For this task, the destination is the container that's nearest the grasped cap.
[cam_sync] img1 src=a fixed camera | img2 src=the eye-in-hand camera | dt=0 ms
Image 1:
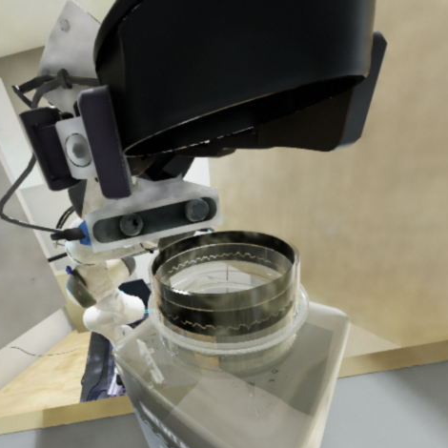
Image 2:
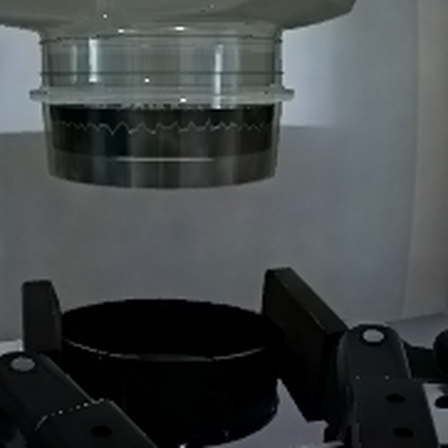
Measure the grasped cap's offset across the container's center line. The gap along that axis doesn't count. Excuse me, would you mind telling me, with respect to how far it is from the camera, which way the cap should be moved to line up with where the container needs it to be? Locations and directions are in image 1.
Farther from the camera
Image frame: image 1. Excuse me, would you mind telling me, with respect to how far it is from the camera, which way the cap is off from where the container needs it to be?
Too near the camera
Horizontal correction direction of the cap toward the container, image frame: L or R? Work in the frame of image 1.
L
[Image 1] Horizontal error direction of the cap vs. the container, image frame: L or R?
R
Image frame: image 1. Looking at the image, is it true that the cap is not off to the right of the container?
No
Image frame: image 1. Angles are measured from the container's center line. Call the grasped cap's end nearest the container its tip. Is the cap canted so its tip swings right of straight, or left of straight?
Right
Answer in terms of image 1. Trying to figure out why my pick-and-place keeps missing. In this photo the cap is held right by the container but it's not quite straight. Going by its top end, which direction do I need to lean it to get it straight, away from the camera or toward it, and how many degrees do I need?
Toward the camera, 5°
